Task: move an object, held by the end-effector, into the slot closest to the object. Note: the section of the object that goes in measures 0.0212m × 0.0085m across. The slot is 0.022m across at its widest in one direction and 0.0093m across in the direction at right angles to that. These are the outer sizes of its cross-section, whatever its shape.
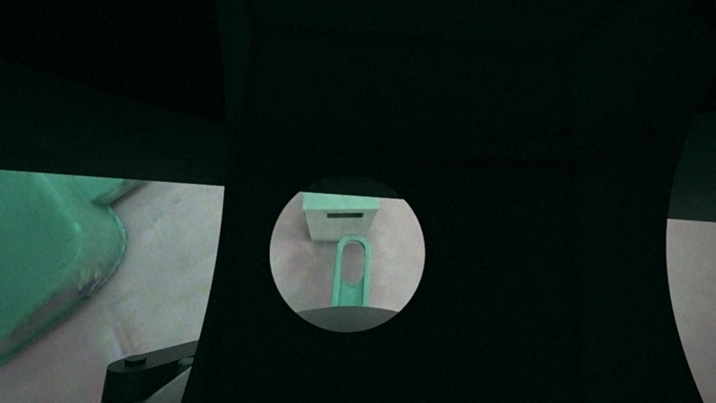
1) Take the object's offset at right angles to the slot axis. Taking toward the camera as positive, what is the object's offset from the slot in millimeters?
-9.0 mm

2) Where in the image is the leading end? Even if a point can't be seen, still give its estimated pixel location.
(354, 235)

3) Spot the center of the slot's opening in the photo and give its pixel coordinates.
(345, 215)

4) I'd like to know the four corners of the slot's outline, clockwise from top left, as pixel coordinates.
(326, 213), (364, 212), (362, 217), (326, 218)

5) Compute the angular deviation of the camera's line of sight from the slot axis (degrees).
72

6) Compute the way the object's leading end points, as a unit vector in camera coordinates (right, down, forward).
[0.06, -0.93, 0.35]

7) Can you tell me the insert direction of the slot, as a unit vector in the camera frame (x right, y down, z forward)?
[-0.04, -0.93, 0.35]

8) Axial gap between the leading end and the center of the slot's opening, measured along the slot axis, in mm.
10.1 mm

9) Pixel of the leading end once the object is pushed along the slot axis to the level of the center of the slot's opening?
(353, 219)

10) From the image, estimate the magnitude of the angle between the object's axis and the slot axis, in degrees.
6
